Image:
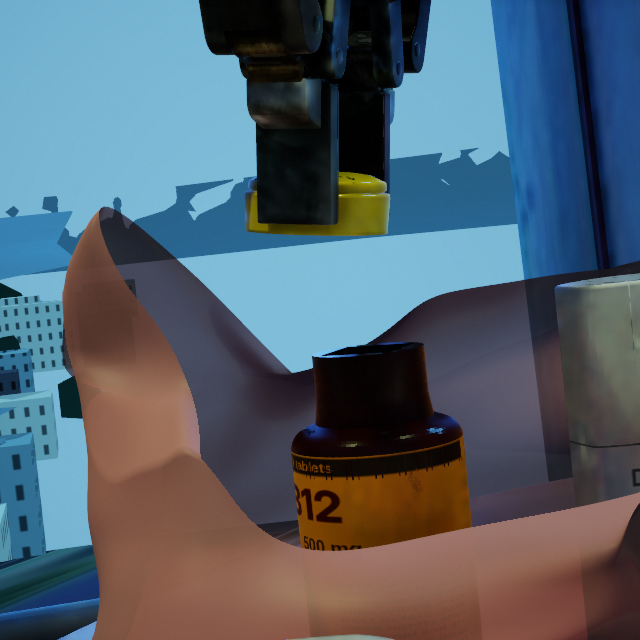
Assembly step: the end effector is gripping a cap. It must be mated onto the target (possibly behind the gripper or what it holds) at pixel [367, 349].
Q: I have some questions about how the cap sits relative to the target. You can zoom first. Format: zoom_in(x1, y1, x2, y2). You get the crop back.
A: zoom_in(140, 130, 500, 490)
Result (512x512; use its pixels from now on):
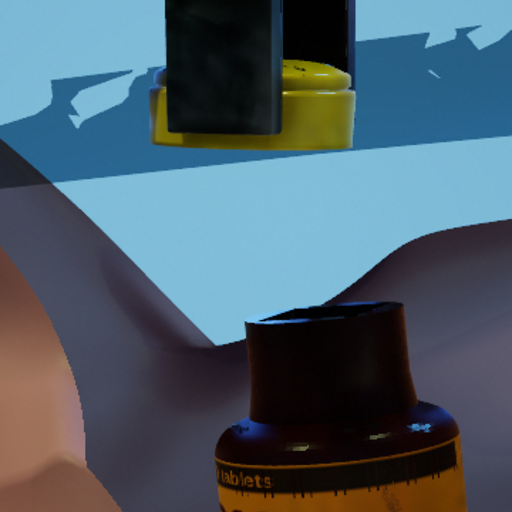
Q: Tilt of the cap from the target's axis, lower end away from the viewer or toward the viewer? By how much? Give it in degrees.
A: away, 2 degrees
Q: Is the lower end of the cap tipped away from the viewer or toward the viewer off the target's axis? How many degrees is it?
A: away, 2 degrees
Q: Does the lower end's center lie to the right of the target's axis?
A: no
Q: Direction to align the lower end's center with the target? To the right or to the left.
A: right
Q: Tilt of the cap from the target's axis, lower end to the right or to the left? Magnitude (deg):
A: left, 7 degrees
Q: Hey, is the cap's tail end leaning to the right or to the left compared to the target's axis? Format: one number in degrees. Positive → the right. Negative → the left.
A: 7
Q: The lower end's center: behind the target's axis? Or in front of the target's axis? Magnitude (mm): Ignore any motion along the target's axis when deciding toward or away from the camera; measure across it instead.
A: Hard to tell from this view: somewhere between 3 mm in front and 10 mm behind. I'd look again from closer, or from another side.
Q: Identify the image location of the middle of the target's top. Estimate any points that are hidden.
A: (324, 312)
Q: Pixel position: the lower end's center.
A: (251, 144)
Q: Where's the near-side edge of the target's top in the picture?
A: (325, 320)
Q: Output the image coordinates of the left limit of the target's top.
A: (243, 320)
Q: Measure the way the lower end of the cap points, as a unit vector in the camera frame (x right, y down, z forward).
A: [-0.02, 0.99, 0.11]
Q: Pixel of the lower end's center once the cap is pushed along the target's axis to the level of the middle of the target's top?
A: (268, 315)
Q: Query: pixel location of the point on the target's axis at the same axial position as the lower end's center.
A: (306, 139)
